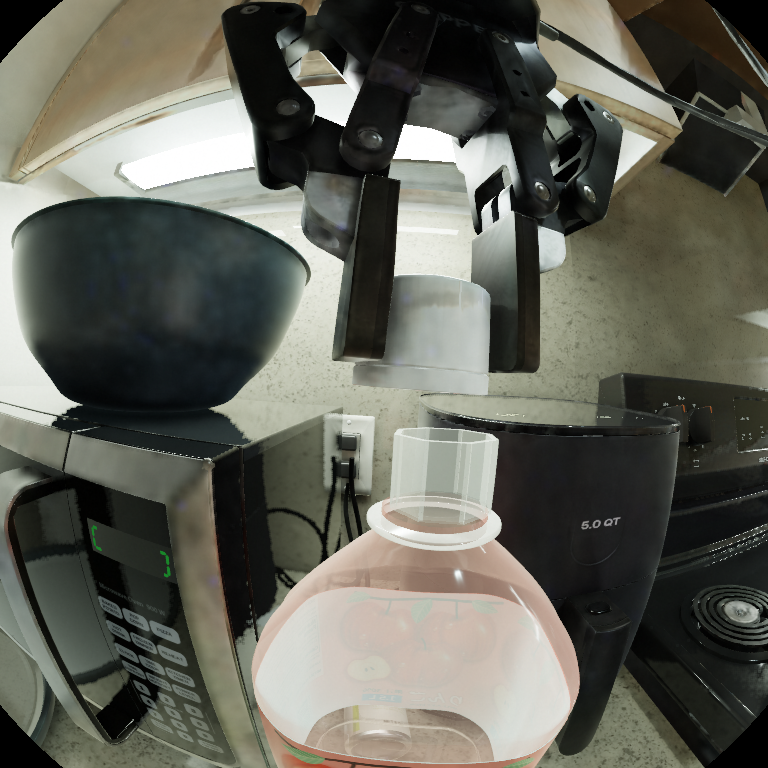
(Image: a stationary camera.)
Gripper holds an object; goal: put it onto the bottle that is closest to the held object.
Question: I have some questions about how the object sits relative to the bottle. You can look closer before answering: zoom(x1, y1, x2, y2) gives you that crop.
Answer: zoom(290, 200, 600, 510)
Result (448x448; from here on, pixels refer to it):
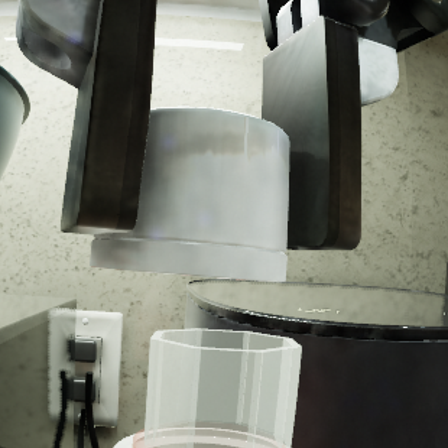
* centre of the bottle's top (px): [226, 338]
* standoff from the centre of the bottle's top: 10.0 mm

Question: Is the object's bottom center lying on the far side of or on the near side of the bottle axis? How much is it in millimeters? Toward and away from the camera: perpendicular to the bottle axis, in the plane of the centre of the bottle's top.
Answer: 1.8 mm to the near side

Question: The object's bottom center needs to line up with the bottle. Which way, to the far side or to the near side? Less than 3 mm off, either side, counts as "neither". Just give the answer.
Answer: neither
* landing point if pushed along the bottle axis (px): [183, 337]
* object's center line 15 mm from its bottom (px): [194, 180]
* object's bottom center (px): [187, 274]
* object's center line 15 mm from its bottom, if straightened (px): [192, 180]
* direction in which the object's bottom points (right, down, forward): [-0.08, 1.00, 0.01]
